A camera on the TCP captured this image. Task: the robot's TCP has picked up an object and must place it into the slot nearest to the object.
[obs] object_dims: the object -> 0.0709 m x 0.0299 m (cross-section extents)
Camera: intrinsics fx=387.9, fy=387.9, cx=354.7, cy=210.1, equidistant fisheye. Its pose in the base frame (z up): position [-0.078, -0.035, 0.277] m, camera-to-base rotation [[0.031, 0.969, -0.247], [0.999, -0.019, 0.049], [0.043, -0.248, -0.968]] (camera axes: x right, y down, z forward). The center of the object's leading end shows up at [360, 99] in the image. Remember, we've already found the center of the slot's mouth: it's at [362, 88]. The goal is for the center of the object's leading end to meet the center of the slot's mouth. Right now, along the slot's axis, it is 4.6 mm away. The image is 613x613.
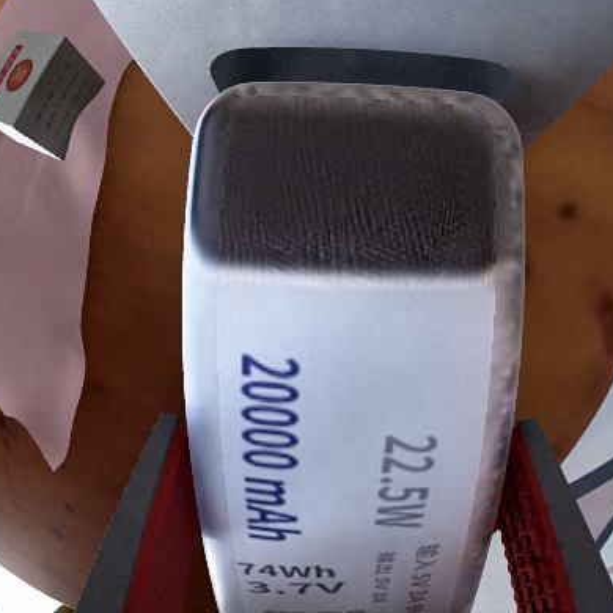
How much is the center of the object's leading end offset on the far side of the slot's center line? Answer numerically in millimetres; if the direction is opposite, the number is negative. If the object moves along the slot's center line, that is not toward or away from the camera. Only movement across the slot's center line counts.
-2.6
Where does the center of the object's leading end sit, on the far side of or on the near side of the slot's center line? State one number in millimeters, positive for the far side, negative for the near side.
-2.6
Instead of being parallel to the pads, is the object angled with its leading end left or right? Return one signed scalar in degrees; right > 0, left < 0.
0
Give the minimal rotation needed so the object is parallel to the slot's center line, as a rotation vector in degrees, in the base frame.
[0, -8, 0]
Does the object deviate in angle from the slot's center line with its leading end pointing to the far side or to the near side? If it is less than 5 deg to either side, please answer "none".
Near side
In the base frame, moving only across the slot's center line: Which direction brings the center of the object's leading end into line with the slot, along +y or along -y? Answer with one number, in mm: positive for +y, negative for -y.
0.5
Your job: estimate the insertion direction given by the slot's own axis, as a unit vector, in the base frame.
[-1.00, 0.06, 0.00]
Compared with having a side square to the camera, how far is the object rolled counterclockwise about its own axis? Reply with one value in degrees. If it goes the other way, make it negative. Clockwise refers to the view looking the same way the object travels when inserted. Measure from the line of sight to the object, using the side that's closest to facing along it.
-3
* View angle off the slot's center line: 57 deg
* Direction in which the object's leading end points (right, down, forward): [0.03, -0.99, 0.12]
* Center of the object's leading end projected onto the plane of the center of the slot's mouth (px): [360, 82]
